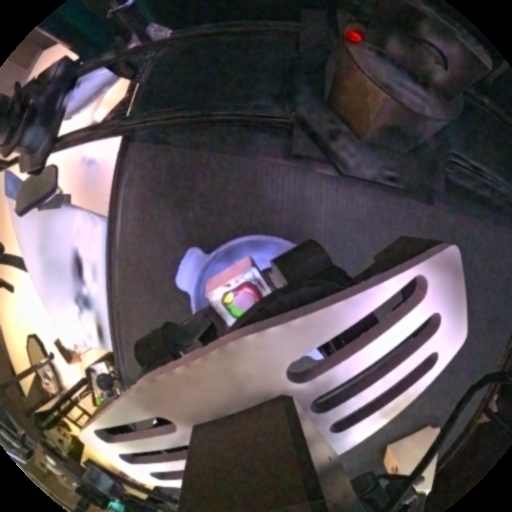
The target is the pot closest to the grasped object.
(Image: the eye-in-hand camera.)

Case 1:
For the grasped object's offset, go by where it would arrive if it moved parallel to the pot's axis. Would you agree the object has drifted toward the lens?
Yes
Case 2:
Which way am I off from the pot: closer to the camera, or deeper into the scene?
Closer to the camera.
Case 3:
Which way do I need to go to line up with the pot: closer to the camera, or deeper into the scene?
Deeper into the scene.
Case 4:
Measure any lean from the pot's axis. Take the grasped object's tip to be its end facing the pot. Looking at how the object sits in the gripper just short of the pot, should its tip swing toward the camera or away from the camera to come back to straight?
Its tip should swing 9° away from the camera.
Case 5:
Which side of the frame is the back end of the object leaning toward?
Right
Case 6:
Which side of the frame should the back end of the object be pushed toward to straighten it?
Left
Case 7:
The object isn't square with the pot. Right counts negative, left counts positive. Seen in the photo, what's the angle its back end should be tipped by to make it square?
18°
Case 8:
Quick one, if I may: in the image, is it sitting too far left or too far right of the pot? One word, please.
left
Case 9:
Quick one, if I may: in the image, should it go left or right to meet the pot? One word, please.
right
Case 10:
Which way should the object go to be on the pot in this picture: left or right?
right
